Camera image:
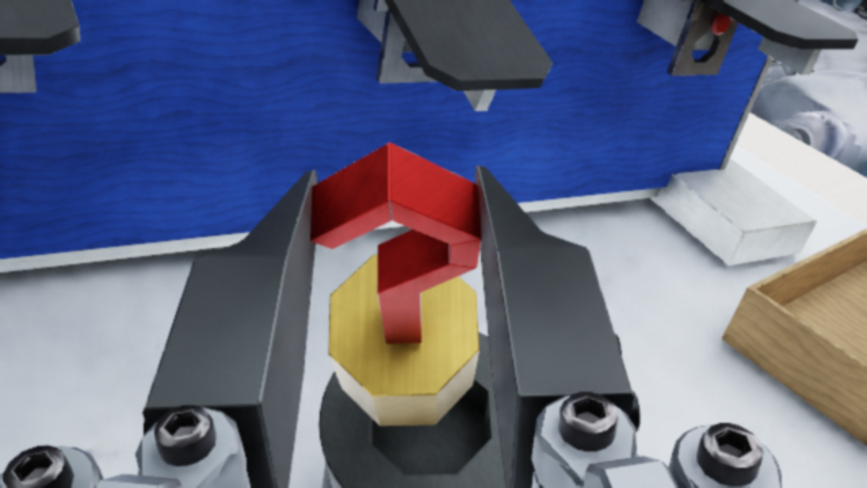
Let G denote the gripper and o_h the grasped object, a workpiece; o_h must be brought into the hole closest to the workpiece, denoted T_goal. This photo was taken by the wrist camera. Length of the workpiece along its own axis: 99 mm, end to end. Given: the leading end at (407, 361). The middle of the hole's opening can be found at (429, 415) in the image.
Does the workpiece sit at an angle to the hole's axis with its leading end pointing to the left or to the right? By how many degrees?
0°
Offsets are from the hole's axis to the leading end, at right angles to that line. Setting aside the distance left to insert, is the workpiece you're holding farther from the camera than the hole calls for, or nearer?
Farther
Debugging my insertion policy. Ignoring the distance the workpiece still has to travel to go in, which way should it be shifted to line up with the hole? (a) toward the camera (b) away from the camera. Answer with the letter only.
a
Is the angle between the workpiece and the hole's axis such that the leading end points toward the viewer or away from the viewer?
Away
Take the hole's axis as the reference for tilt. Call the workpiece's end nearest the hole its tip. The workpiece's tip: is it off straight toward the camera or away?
Away, by 12°.
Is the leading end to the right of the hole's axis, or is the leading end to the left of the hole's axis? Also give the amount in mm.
6 mm left
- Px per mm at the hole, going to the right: 3.6
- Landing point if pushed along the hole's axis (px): (408, 405)
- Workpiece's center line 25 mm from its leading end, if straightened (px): (404, 310)
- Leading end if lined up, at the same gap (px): (429, 371)
